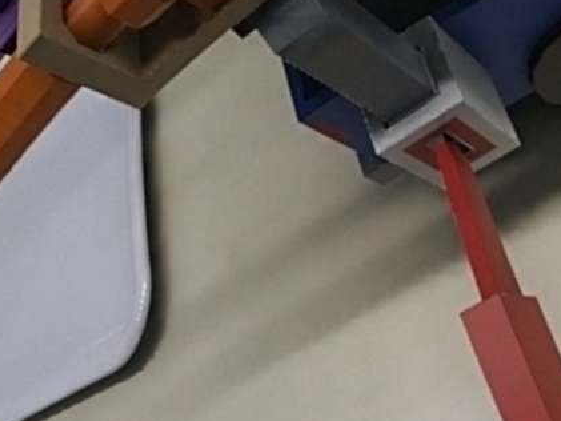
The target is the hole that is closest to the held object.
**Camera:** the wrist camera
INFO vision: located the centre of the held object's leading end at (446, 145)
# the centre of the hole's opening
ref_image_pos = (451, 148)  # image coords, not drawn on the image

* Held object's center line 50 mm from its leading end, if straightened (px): (530, 362)

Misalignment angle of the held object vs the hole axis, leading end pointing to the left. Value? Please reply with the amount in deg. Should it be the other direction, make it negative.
+1

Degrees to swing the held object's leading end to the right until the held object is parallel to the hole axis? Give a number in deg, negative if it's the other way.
+1

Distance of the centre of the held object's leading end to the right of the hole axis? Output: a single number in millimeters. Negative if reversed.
-0.8

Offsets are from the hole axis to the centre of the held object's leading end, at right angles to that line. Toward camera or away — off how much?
6.4 mm toward the camera.
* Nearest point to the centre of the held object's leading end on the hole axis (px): (455, 156)

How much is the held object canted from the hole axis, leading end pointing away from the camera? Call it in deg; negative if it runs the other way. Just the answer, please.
-5

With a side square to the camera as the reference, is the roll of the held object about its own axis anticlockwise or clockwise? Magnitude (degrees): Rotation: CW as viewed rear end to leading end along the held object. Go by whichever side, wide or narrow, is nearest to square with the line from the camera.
Anticlockwise, 22°
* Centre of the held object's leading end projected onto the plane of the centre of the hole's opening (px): (443, 135)
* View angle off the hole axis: 61°
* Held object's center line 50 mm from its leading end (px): (534, 364)
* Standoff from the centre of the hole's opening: 2.4 mm
